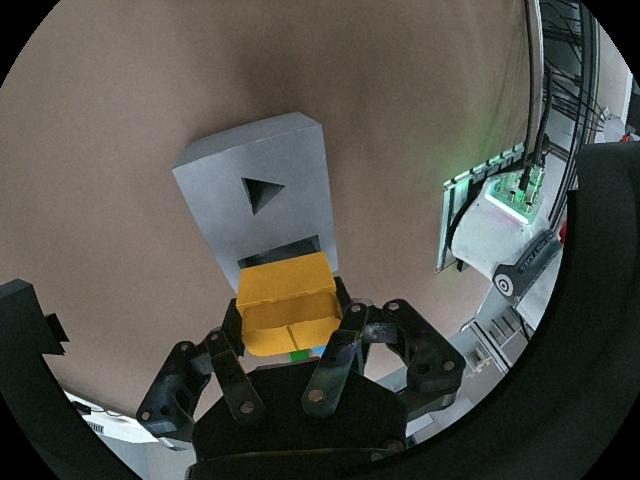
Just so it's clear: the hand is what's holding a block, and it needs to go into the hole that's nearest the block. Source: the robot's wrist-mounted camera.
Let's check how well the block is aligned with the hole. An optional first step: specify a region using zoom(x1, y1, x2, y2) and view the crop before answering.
zoom(180, 220, 380, 420)
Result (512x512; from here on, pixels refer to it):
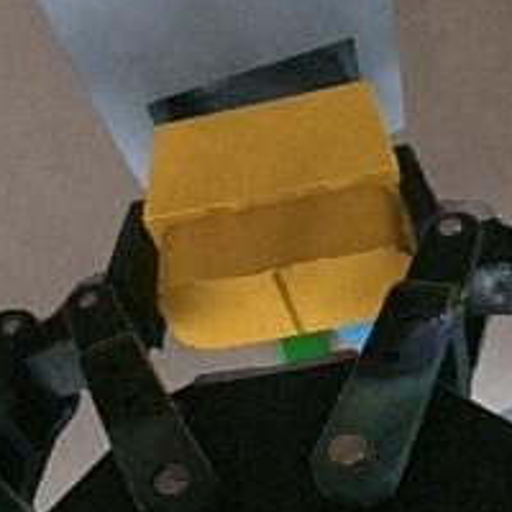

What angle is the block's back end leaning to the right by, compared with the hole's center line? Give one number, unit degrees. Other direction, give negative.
-9

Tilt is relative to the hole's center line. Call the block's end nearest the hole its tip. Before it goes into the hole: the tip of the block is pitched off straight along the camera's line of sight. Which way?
Away from the lens

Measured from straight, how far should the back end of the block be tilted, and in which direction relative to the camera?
9°, away from the camera

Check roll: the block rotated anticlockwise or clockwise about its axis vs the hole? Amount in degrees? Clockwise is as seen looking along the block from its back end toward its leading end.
0 degrees

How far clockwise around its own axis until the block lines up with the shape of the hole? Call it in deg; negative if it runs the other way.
0

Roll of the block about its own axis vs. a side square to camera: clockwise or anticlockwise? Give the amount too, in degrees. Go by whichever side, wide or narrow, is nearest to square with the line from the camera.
anticlockwise, 10 degrees
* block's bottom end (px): (273, 144)
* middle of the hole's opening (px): (262, 109)
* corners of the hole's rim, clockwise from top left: (144, 104), (353, 36), (366, 113), (181, 175)
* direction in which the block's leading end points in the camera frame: [-0.16, -0.52, 0.84]
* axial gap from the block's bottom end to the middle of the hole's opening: 16 mm
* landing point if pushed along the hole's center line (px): (261, 108)
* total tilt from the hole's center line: 12 degrees
